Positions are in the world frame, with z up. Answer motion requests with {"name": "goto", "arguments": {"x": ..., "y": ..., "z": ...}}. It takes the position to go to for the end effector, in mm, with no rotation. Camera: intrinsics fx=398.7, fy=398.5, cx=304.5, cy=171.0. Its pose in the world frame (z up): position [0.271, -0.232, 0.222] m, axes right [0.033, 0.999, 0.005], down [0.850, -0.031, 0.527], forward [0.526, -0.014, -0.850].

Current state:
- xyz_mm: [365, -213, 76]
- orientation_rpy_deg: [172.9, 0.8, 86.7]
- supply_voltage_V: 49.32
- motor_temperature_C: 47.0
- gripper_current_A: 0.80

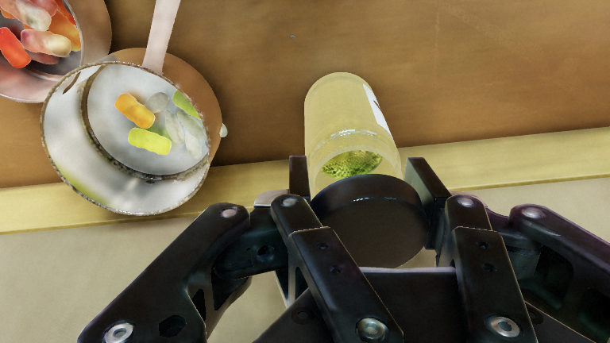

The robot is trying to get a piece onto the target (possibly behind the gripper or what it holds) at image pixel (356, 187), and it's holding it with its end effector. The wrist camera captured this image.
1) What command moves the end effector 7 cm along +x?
{"name": "goto", "arguments": {"x": 435, "y": -213, "z": 76}}
